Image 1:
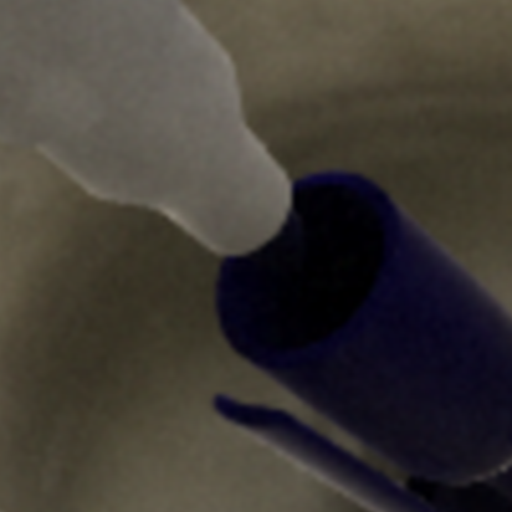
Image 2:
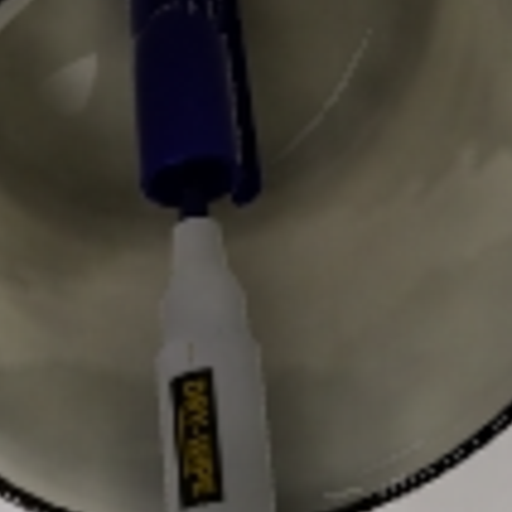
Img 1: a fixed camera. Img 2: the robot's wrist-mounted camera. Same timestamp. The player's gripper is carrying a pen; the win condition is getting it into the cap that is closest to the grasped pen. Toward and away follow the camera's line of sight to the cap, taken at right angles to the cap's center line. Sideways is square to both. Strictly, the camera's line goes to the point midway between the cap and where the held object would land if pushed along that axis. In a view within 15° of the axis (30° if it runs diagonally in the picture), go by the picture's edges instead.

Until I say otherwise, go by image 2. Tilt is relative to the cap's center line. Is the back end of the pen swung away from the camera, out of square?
No
